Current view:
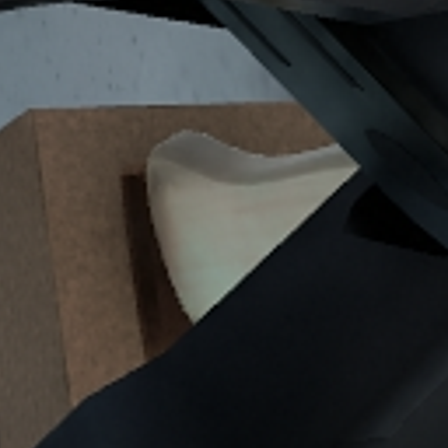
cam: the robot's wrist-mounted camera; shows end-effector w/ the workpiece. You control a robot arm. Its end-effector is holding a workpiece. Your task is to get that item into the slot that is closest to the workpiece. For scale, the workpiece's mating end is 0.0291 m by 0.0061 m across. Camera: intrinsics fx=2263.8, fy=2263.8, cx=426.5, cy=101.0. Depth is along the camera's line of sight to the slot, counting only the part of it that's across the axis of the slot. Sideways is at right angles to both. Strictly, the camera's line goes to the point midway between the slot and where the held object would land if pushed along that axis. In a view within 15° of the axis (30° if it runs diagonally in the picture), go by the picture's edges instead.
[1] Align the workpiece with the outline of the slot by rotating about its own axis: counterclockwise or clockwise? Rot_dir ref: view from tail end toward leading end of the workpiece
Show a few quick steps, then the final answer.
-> Across its leading end, its midline runs from (158, 184) to (190, 288)
Matched to the slot, that would run from (172, 181) to (177, 291)
So it's rolled about 15° counterclockwise
Answer: clockwise
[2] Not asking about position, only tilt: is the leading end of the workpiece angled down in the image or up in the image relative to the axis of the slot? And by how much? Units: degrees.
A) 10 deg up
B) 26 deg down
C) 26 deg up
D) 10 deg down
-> A
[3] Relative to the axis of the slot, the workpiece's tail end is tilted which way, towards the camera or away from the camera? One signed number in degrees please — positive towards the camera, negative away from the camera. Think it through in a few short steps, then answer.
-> Leading end at (174, 236)
30 mm back along its center line: (250, 243)
If it were straight, that would be at (275, 185)
The difference has a component of 42.6 px towards the camera
At about 6.81 px/mm, that's 42.6 / 6.81 = 6.3 mm
Its tail end leans asin(6.3 / 30) = 12° that way, so its leading end points away from the camera
Answer: +12
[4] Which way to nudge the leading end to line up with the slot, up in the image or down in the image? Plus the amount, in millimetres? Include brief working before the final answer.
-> Leading end at (174, 236), slot at (158, 266)
Gap along the axis ≈ 6.4 mm
Pushed straight in, it lands at (155, 246)
Its miss has a component of 19.4 px up in the image
Scale that way ≈ 7.11 px/mm
Offset = 19.4 / 7.11 = 2.7 mm
Answer: 2.7 mm down
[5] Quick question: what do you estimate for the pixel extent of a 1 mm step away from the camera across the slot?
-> 6.4
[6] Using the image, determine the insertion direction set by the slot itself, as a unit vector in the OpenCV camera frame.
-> [-0.52, 0.26, 0.81]
